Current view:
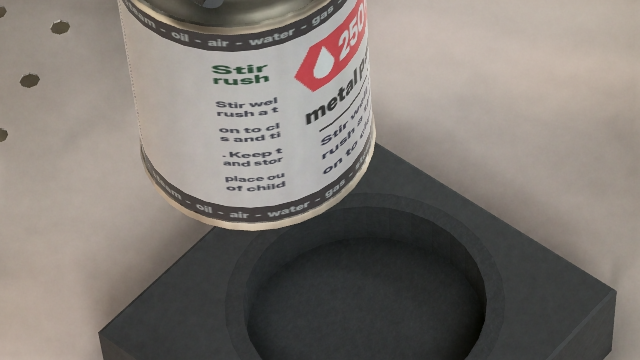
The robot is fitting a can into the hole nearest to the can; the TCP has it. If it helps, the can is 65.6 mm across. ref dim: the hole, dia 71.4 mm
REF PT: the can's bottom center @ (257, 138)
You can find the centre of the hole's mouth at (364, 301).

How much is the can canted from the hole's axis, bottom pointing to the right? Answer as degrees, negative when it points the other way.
0
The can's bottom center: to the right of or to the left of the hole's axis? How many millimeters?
left, 27.1 mm
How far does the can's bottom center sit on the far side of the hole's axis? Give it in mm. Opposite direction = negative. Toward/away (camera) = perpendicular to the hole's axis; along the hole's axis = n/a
14.5
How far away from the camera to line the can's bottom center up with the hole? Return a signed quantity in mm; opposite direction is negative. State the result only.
-14.5
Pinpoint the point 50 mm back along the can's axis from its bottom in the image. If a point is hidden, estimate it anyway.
(244, 14)
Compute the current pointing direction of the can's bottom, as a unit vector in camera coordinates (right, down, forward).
[0.05, 0.64, 0.77]
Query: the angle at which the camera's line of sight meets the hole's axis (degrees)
37°
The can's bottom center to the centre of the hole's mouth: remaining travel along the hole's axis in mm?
59.9 mm
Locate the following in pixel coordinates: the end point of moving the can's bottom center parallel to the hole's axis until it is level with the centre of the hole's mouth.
(270, 269)
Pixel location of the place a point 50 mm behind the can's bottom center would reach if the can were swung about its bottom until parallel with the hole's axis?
(245, 14)
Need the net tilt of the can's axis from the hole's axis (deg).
0°
